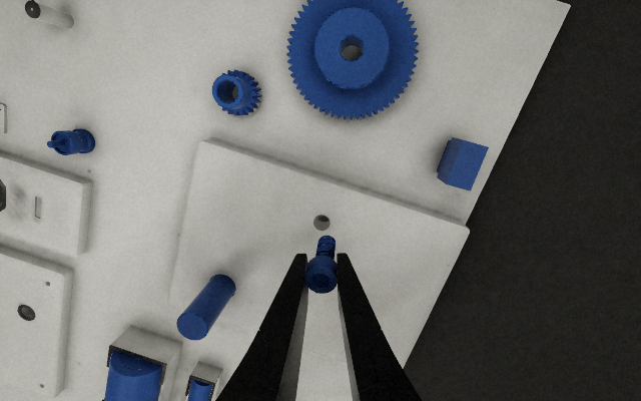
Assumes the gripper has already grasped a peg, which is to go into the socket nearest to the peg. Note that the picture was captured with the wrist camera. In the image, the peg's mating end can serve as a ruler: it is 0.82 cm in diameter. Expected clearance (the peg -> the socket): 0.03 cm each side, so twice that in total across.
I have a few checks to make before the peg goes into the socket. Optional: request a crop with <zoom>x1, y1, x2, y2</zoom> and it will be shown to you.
<zoom>270, 180, 380, 290</zoom>
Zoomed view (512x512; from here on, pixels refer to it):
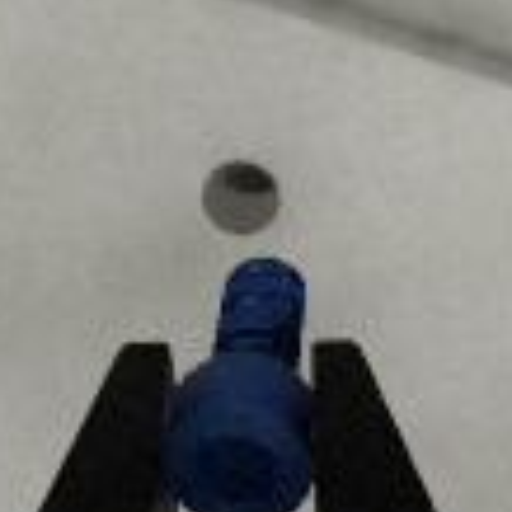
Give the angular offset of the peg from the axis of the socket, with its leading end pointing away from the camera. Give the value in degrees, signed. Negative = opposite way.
-7
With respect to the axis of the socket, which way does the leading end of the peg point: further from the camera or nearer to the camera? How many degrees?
7° nearer
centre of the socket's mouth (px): (241, 198)
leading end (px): (265, 288)
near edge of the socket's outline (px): (249, 162)
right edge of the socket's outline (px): (278, 207)
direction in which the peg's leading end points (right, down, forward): [0.10, -0.39, 0.92]
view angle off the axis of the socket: 20°
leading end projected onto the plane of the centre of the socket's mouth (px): (281, 206)
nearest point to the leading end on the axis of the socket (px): (219, 279)
